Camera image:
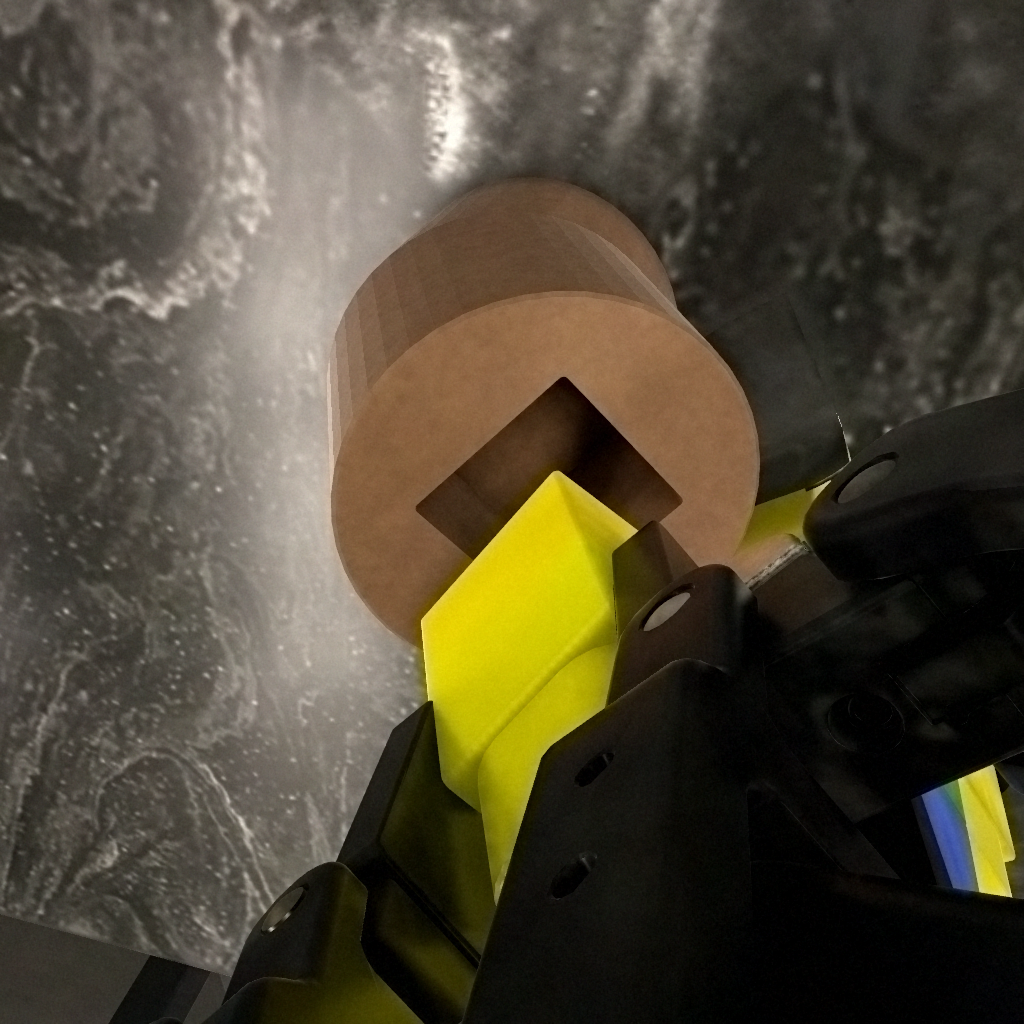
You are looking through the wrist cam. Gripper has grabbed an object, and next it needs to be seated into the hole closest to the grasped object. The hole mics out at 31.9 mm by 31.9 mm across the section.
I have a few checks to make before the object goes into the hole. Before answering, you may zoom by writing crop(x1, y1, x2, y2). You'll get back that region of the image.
crop(240, 250, 830, 840)
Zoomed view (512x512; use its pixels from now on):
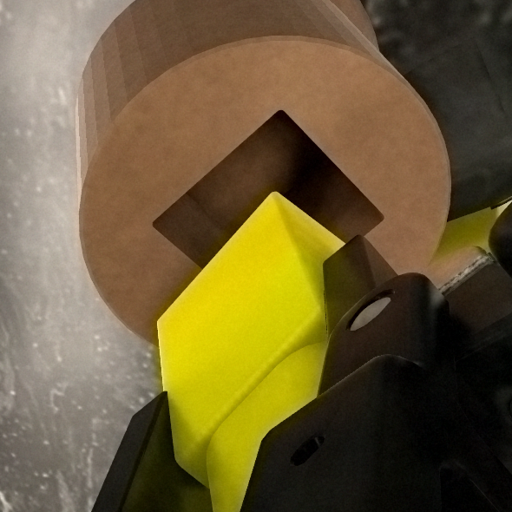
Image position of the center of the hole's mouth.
[270, 221]
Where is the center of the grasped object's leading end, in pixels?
[281, 305]
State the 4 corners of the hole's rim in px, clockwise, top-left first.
[150, 224], [281, 107], [386, 217], [261, 320]
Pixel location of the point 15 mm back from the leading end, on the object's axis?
[298, 353]
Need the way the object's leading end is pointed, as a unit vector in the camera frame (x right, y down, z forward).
[-0.13, -0.42, 0.90]
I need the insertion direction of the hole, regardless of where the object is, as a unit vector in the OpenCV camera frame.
[-0.17, -0.49, 0.86]
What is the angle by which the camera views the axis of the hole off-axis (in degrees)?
31.3
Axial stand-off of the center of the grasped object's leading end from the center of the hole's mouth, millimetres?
19.4 mm
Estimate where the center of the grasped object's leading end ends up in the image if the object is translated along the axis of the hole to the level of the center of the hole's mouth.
[260, 247]
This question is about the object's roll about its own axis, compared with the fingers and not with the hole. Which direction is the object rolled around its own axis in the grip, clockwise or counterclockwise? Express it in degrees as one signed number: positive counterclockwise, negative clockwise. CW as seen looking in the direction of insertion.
9.2
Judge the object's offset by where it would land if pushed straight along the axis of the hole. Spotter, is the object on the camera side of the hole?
No
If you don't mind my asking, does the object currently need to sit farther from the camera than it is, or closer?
closer
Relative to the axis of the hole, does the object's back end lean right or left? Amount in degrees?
0.7 degrees left
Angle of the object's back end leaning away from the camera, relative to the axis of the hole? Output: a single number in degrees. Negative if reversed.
-4.9
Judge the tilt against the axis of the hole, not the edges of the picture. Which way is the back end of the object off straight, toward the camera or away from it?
Toward the camera, by 4.9°.
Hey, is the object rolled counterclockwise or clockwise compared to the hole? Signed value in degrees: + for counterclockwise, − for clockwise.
7.5
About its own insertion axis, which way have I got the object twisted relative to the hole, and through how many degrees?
Counterclockwise, through 7.5 degrees.
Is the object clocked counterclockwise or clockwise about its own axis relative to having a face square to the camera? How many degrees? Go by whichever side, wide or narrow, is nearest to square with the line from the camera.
32.0 degrees counterclockwise
